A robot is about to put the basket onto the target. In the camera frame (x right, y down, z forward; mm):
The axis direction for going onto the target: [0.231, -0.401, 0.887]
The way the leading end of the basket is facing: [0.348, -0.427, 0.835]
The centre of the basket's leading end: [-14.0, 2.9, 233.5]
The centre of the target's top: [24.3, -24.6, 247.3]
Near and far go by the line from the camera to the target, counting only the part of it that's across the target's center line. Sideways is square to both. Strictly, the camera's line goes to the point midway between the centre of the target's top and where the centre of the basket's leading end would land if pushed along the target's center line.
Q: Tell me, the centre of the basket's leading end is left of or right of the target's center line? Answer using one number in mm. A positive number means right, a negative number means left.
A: -19.2
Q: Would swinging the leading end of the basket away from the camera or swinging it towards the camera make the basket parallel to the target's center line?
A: away
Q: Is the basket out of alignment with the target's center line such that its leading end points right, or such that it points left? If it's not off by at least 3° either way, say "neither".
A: right
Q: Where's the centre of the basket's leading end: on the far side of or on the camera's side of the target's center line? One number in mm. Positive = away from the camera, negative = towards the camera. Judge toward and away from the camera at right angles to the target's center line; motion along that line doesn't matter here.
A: 31.9
